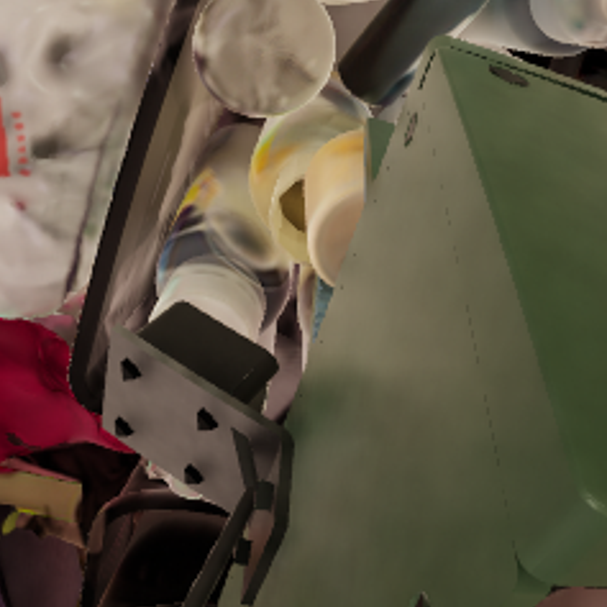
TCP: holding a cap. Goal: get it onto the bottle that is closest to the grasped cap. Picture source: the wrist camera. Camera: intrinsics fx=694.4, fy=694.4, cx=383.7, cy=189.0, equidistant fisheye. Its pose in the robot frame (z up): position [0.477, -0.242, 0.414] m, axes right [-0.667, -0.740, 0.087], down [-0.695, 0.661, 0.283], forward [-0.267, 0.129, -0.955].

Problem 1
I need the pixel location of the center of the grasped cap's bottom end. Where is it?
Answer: [367, 184]

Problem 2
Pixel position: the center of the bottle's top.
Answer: [320, 221]

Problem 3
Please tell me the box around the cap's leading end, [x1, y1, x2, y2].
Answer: [304, 127, 430, 237]

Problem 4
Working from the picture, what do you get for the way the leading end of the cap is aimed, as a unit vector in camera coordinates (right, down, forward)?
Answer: [-0.13, -0.51, 0.85]

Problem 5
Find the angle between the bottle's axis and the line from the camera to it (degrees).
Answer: 19

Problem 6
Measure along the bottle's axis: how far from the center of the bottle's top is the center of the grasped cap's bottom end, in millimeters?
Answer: Can't tell exactly from this far: roughly 0 to 17 mm. A closer look would settle it.

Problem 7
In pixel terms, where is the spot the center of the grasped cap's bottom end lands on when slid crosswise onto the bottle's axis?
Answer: [320, 230]

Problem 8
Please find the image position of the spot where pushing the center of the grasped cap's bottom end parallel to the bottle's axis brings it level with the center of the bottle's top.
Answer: [366, 177]

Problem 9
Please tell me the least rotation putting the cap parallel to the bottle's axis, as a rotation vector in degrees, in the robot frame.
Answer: [8, 12, 0]

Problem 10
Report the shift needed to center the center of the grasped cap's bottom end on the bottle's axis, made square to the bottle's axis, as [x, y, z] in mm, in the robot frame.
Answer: [-0.6, 21.0, 0.0]

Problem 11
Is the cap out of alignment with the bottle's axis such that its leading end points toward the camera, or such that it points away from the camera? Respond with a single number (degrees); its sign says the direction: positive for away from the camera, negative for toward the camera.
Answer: -14

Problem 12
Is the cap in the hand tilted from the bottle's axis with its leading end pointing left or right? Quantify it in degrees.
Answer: 1° left

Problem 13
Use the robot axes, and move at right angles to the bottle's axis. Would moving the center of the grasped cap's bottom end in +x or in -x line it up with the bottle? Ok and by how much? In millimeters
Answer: 1 mm -x

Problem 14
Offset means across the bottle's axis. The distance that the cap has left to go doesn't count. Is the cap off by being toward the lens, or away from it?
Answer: Toward the lens, 13 mm.

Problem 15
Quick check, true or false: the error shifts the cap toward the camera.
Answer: True
